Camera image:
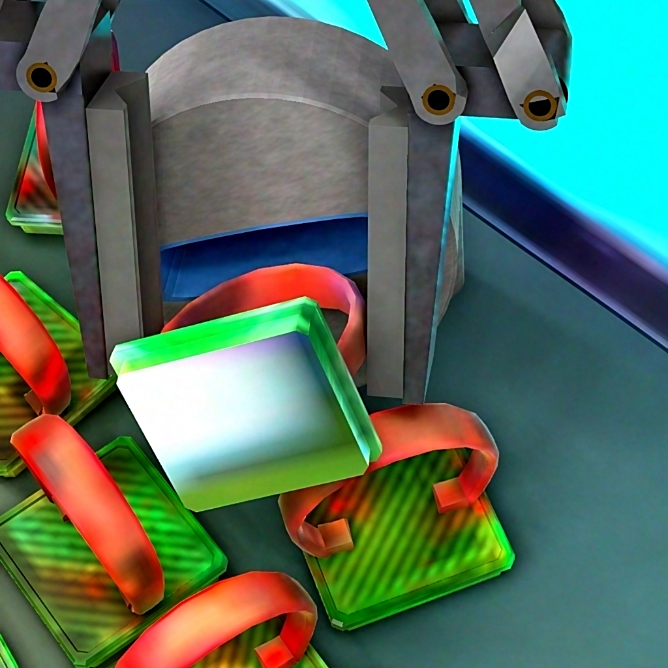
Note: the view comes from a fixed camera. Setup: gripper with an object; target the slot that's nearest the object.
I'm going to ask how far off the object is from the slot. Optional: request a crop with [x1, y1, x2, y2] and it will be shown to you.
[60, 150, 450, 540]
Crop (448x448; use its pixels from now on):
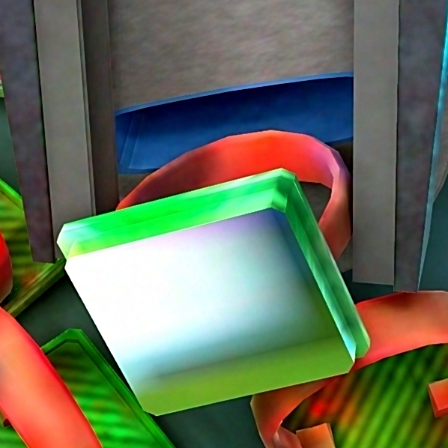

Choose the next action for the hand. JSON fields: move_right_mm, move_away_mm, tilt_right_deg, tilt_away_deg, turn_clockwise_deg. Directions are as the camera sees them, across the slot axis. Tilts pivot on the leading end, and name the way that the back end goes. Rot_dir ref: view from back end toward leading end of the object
{"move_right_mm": -1.2, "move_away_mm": -6.2, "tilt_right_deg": 0, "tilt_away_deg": 1, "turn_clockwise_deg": 0}
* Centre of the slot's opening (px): (241, 124)
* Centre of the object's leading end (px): (241, 157)
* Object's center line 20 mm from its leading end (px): (229, 220)
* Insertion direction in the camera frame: [0.08, -0.61, 0.79]
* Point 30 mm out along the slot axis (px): (222, 220)
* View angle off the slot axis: 36°
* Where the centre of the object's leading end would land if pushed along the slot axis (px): (242, 150)
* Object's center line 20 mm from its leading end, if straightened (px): (229, 221)
